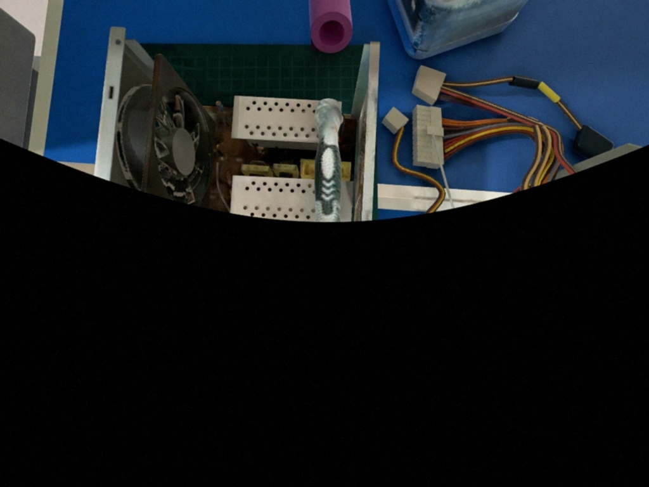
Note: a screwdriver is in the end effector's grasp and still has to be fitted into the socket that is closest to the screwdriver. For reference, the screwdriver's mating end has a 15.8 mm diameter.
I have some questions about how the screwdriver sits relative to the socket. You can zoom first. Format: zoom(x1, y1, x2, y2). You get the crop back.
zoom(220, 0, 440, 220)
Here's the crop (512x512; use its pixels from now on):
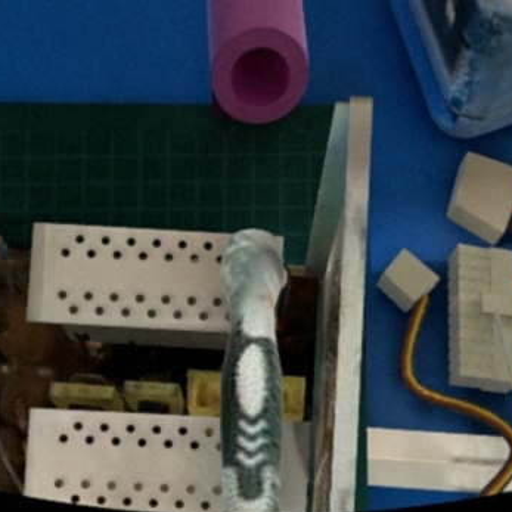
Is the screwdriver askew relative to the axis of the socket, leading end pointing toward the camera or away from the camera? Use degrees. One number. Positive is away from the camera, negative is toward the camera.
-3
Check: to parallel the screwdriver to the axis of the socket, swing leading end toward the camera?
No
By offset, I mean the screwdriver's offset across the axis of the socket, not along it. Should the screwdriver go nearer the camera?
No
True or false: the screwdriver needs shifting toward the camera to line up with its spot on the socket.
False
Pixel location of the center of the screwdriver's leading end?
(252, 248)
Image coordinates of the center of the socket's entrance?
(260, 78)
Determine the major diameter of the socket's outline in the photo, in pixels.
61 px
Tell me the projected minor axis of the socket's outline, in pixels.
57 px
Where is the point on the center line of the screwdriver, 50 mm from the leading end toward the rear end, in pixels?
(250, 431)
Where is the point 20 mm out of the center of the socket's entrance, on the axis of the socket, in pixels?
(264, 134)
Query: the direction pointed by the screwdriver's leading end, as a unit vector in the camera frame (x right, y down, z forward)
[0.01, -0.98, 0.22]
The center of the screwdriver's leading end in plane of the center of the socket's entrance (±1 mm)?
No
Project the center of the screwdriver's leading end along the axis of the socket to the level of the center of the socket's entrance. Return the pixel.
(240, 78)
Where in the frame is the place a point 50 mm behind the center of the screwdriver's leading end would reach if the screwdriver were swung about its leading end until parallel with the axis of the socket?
(264, 425)
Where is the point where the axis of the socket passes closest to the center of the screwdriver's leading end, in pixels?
(273, 247)
